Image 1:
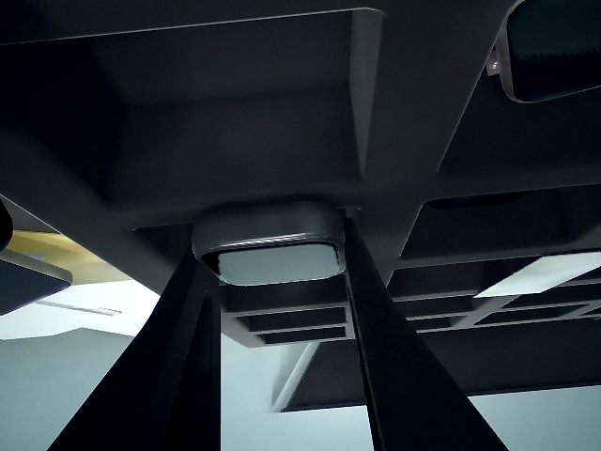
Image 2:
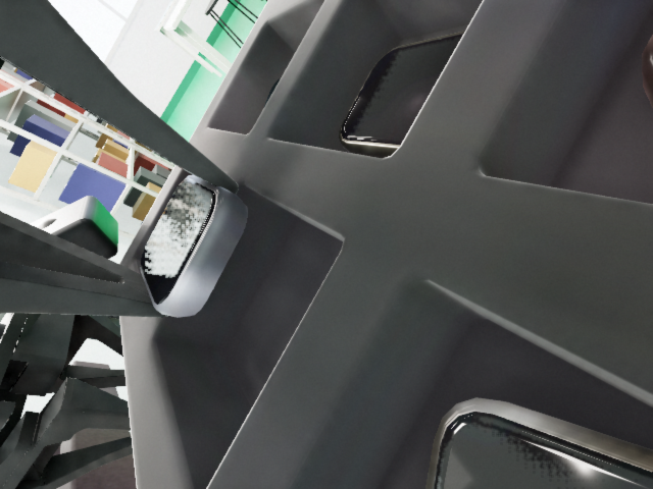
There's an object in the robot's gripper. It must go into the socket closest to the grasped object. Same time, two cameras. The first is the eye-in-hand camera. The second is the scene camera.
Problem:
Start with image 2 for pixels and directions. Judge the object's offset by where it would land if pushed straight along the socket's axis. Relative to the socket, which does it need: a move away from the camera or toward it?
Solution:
toward

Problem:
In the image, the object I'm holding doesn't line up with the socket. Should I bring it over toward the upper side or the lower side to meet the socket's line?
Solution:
lower
